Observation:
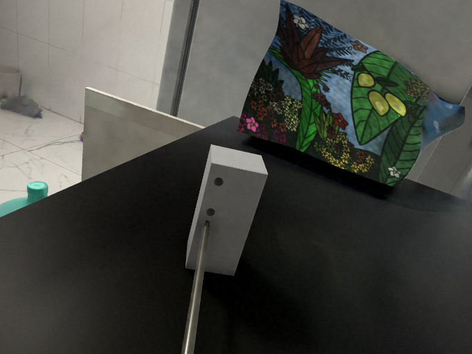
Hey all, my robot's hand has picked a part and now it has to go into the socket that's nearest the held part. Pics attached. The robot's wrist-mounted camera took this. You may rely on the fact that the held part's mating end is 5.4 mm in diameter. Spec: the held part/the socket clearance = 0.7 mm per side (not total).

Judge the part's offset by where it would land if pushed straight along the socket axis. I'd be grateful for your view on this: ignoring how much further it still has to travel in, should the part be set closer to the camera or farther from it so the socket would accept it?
closer

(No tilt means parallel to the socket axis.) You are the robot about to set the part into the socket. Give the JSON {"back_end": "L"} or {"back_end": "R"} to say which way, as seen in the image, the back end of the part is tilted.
{"back_end": "L"}

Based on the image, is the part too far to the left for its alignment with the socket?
Yes

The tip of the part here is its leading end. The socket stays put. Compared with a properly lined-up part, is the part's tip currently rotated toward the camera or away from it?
The tip is rotated 5° away from the camera.

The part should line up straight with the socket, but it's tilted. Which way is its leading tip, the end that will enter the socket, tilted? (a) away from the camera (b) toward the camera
a

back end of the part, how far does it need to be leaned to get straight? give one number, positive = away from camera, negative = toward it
+5°
